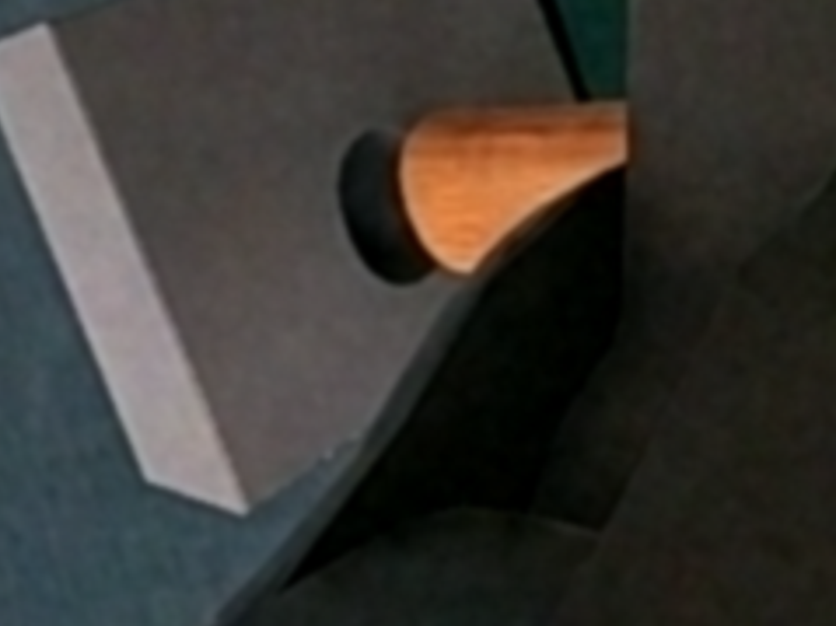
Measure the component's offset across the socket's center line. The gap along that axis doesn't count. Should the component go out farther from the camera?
No
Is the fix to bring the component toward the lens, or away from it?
Toward the lens, 2.5 mm.
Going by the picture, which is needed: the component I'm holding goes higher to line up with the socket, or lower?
lower
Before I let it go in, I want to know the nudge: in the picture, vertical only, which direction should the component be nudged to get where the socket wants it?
Down
